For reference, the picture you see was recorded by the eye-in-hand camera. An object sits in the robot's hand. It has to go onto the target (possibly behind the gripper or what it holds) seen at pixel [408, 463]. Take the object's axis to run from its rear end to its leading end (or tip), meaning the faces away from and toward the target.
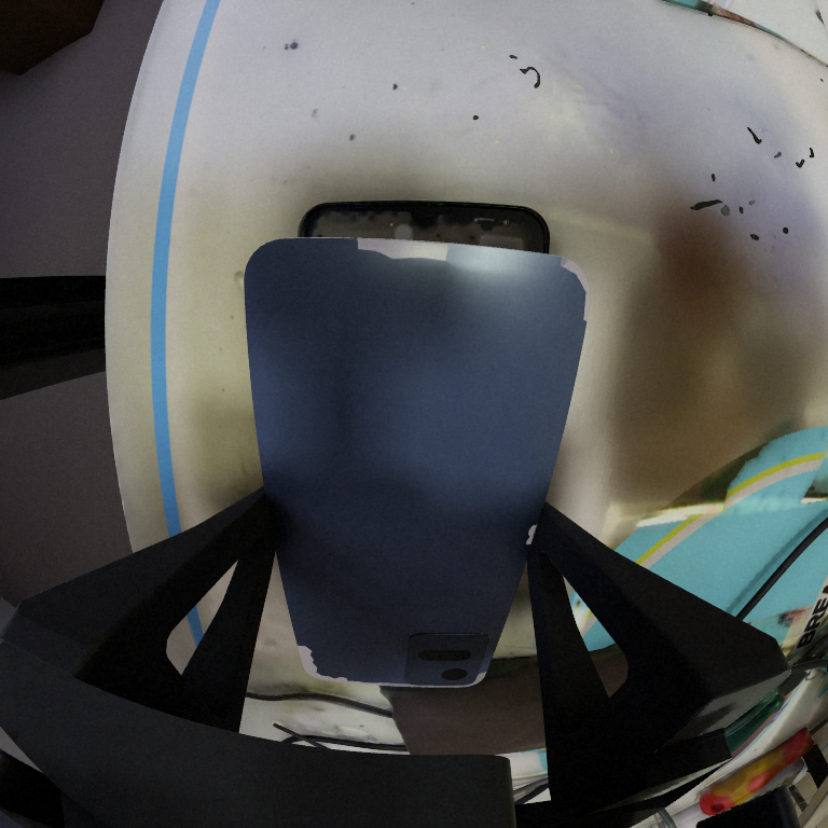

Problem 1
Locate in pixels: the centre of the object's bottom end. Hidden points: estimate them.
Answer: (401, 547)
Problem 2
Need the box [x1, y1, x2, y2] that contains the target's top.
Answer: [296, 203, 551, 653]
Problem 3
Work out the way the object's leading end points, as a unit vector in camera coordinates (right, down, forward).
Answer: [0.00, -0.44, 0.90]
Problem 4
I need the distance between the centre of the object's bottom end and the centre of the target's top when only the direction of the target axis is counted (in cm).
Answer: 2.99
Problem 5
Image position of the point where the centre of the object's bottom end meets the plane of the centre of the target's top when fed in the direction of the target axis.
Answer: (415, 500)
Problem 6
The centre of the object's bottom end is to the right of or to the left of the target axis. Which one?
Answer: right
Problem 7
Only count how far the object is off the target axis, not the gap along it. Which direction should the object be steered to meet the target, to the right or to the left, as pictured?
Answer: It should be steered to the left.
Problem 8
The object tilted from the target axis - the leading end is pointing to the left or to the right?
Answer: left
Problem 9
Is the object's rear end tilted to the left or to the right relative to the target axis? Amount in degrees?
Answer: 10.2 degrees right
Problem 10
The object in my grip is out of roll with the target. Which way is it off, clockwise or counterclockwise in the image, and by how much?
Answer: Clockwise, by 1.7°.
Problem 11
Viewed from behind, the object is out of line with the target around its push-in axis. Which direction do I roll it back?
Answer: Counterclockwise
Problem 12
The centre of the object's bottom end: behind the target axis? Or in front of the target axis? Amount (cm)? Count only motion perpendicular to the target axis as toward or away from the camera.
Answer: 1.21 cm behind
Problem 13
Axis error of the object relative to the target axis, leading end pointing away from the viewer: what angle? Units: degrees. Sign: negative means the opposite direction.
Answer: -9.3
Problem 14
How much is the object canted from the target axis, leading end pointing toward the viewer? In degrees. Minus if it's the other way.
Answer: 9.3
